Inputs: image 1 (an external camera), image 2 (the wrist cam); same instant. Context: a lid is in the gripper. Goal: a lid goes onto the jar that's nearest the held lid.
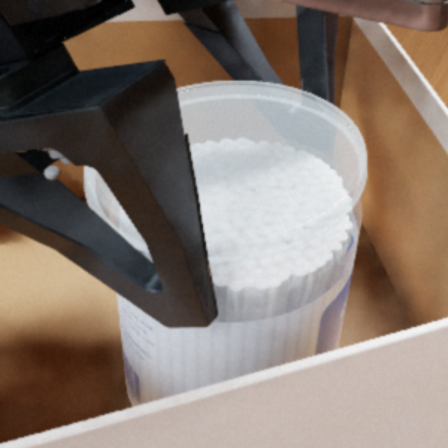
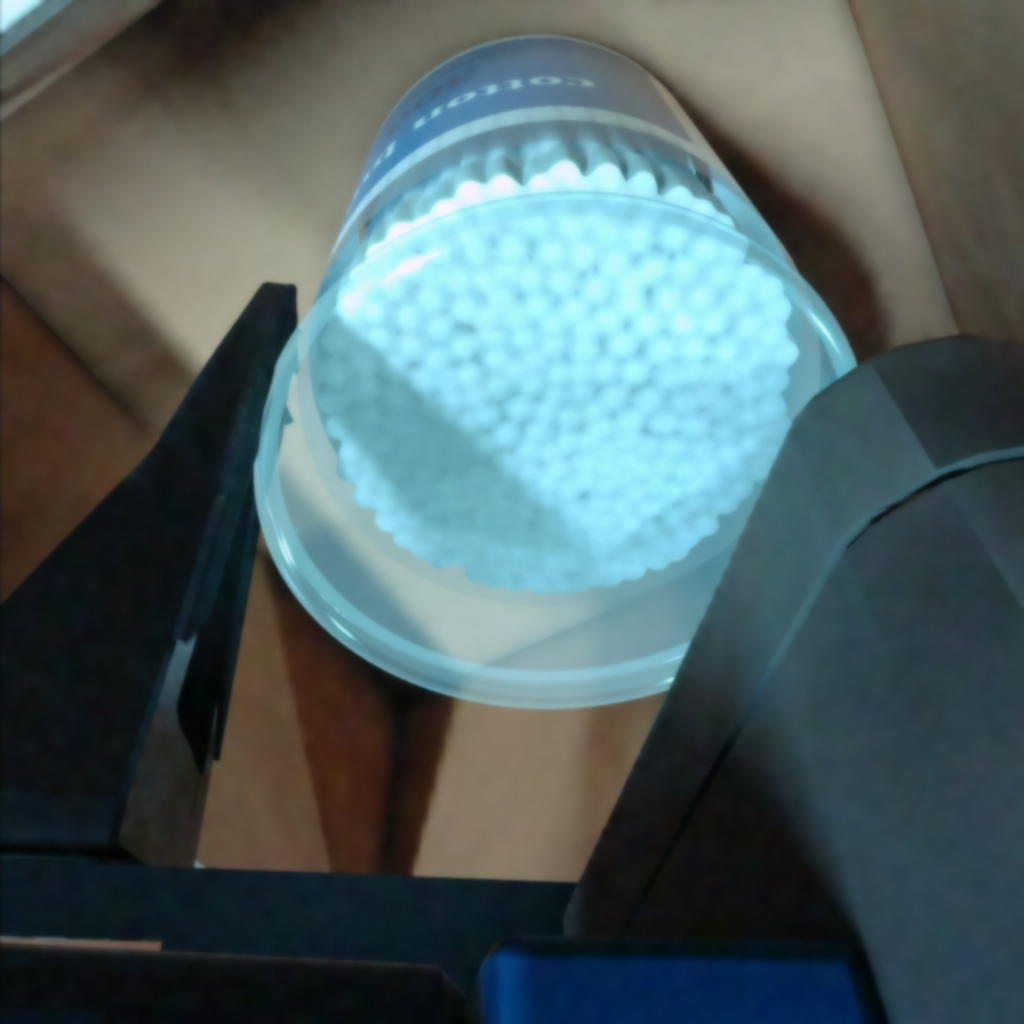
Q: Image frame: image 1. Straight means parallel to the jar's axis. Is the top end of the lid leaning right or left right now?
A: Left
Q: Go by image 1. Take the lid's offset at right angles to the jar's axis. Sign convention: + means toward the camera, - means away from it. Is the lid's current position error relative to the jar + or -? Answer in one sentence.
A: The error is -.
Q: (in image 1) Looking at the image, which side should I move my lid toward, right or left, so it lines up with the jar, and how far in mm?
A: Right, 3 mm
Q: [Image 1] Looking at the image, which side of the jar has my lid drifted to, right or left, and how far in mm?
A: Left, 3 mm
